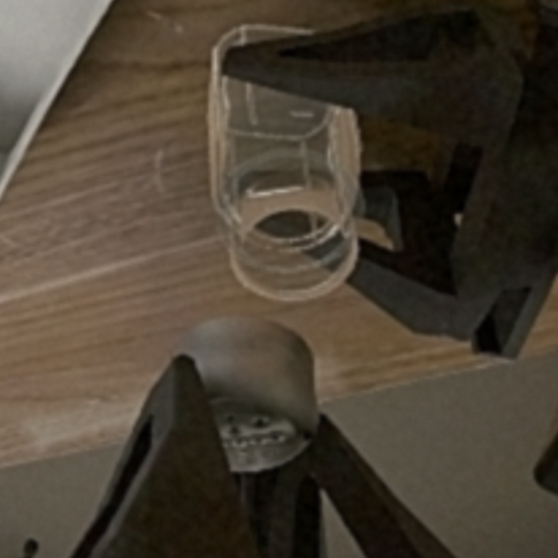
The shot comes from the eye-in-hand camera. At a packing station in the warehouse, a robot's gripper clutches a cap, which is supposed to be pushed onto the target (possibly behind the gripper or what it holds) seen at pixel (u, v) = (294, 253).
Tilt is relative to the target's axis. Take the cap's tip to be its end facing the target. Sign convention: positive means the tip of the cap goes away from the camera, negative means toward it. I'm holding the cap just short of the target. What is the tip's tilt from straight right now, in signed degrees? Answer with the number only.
-3
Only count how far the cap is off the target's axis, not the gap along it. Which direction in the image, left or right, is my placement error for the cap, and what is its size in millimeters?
Left, 13.5 mm
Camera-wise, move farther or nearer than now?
Nearer
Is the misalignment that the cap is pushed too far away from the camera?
Yes
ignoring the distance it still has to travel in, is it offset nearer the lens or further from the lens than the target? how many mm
further from the lens, 17.8 mm
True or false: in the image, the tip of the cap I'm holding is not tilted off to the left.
True
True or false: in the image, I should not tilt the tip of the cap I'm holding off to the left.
False
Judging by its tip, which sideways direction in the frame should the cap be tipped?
Left
